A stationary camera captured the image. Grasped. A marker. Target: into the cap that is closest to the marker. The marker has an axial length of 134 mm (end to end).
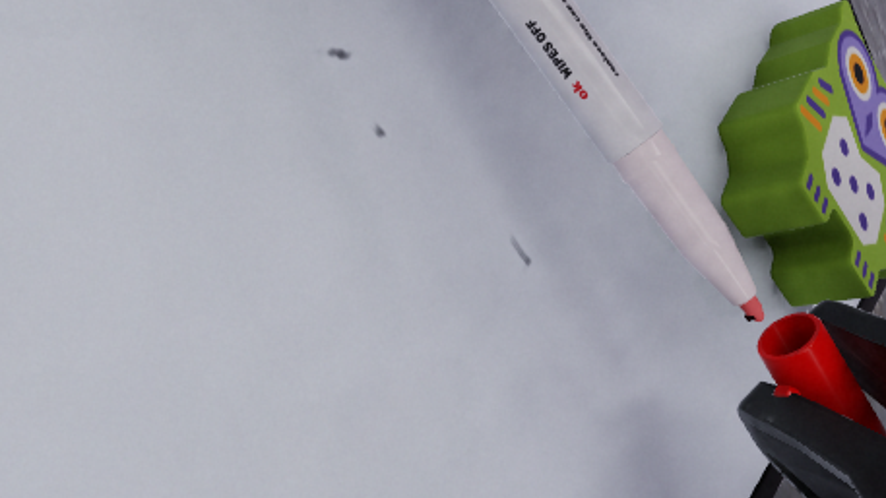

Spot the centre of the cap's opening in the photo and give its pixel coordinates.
(788, 335)
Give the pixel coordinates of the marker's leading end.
(761, 321)
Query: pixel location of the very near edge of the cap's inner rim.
(797, 350)
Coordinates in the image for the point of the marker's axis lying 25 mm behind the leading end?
(665, 187)
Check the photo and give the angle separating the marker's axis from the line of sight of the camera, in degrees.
73
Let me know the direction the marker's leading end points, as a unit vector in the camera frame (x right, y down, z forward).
[0.59, 0.81, 0.04]
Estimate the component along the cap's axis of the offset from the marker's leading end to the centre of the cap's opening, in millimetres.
3.6
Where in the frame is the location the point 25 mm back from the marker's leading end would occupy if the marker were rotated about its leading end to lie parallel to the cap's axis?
(682, 191)
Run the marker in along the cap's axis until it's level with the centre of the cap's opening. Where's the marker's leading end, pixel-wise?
(771, 338)
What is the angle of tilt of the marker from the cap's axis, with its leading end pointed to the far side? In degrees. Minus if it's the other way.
-16
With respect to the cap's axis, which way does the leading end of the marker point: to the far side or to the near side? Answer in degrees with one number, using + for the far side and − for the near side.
-16
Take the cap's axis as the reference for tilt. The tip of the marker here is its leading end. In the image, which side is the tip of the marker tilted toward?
Right
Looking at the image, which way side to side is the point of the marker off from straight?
Right
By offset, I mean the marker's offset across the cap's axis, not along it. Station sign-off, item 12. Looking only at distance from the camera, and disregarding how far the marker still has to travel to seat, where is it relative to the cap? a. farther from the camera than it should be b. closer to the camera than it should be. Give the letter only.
a
